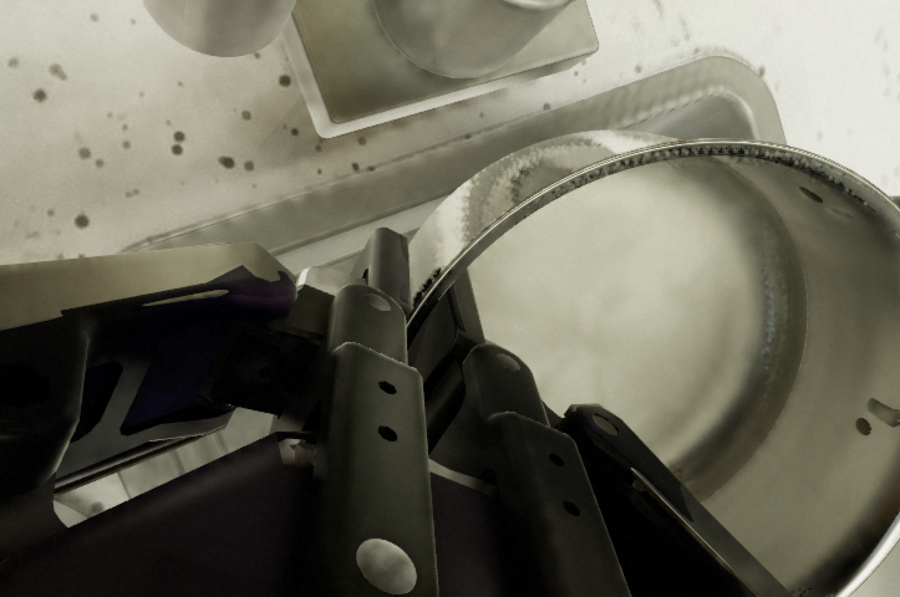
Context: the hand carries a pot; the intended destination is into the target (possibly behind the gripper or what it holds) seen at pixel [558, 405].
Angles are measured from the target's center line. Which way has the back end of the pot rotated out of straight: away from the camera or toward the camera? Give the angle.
Toward the camera, 6°
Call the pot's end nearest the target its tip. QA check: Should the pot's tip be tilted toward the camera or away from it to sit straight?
The tip should be tilted 6° toward the camera.
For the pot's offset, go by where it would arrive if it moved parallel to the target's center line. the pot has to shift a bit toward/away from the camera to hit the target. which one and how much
away, 19 mm
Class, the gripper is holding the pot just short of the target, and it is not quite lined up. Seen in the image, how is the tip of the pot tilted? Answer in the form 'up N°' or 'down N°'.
up 21°
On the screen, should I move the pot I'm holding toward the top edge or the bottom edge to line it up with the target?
bottom
